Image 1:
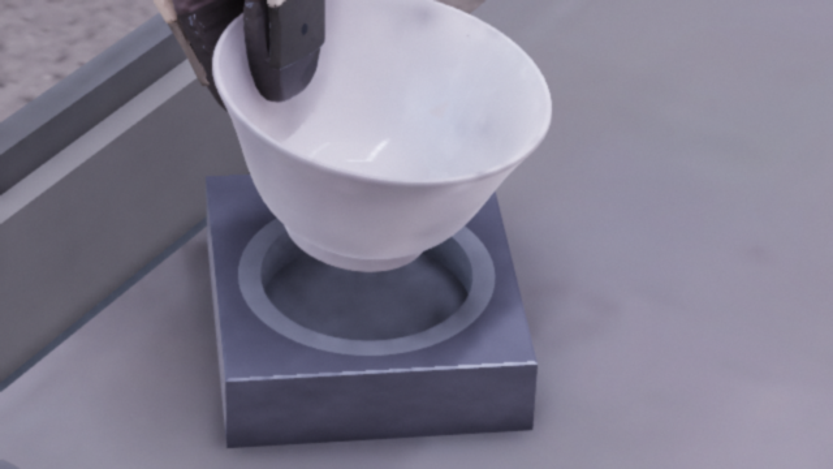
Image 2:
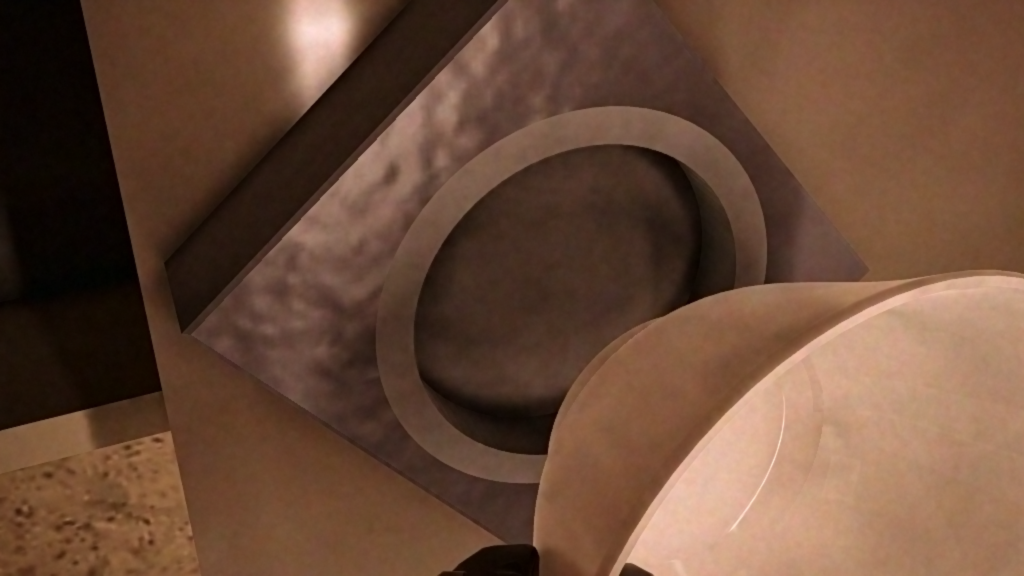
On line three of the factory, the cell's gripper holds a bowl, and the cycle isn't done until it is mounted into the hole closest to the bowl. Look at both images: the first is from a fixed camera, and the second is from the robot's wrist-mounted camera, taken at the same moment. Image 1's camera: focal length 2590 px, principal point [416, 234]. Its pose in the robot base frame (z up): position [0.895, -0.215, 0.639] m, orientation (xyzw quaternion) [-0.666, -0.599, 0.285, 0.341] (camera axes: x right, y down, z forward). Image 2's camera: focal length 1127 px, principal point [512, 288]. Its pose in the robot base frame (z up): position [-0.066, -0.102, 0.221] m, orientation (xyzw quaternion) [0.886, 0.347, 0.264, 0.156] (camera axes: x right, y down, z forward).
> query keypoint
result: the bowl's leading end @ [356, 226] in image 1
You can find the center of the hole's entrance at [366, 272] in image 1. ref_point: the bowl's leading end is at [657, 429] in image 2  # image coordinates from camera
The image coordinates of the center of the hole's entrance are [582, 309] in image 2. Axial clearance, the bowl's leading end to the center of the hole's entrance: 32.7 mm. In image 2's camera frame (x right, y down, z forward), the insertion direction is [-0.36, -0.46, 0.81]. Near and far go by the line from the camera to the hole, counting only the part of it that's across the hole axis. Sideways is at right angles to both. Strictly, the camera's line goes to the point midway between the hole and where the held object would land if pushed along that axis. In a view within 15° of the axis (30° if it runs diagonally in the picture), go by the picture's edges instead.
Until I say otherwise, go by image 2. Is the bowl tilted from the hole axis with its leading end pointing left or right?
Left
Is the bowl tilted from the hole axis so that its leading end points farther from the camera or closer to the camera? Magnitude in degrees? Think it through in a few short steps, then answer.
If it were straight, the bowl would be seen about 46° from end-on
It's seen about 46° from end-on
Its rear end leans 46 - 46 = 0°
=> 0°
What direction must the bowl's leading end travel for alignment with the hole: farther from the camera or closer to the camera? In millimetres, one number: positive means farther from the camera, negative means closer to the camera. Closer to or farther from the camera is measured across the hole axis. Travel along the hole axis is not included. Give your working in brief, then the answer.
Image 2: leading end at [657, 429], hole at [582, 309]
Image 1: leading end at [356, 226], hole at [366, 272]
Let g be the gap along the axis, d the offset away from image 2's camera, and s the offset to the right in image 2
s ≈ -4.5 mm
In image 2 it looks 30.7 mm out along the axis: 0.63 g + 0.78 d + 0.01 s = 30.7
In image 1 it looks 17.6 mm out along the axis: 0.79 g - 0.62 d = 17.6
Solving: g = 32.6 mm, d = 13.1 mm
=> -13.1
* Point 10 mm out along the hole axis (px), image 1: [367, 252]
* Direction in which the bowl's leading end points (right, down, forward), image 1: [-0.16, 0.79, 0.59]
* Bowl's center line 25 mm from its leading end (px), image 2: [726, 486]
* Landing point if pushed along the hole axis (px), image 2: [595, 353]
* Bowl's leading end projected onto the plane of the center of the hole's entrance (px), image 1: [354, 293]
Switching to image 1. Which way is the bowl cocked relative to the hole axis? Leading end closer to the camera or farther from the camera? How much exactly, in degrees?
0°
